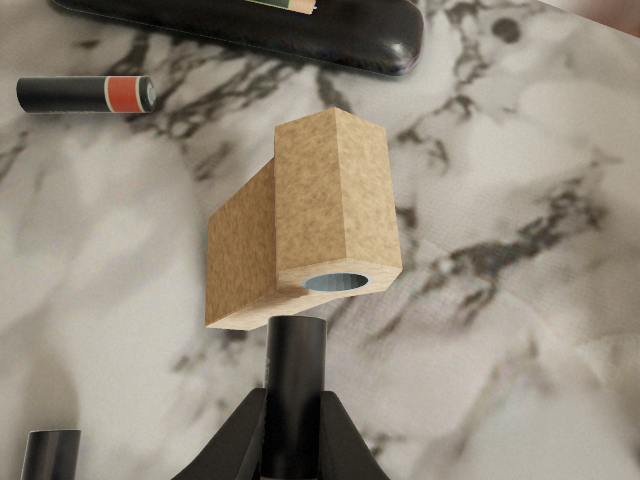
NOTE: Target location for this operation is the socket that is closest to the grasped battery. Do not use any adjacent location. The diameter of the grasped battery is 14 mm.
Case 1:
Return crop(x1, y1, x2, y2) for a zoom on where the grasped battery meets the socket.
crop(140, 160, 460, 480)
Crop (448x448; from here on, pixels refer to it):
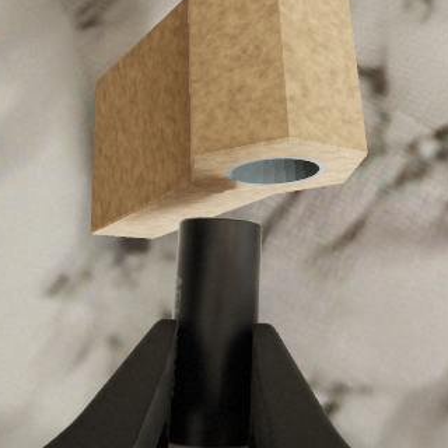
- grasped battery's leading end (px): (220, 222)
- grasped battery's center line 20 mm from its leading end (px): (214, 347)
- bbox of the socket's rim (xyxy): [230, 158, 319, 184]
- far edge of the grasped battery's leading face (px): (223, 226)
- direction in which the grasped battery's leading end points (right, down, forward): [0.04, -0.96, 0.28]
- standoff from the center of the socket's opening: 8 mm
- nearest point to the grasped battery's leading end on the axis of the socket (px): (278, 216)
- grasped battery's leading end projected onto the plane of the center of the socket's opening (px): (219, 177)
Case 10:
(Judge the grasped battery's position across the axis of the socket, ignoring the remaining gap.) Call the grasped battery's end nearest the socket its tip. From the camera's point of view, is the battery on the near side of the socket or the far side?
The far side.
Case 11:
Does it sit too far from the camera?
Yes.
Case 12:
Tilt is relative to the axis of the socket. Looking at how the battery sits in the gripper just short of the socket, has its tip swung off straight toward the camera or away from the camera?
Its tip has swung 5° toward the camera.
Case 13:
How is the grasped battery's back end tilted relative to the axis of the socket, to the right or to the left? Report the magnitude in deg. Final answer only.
left, 5°
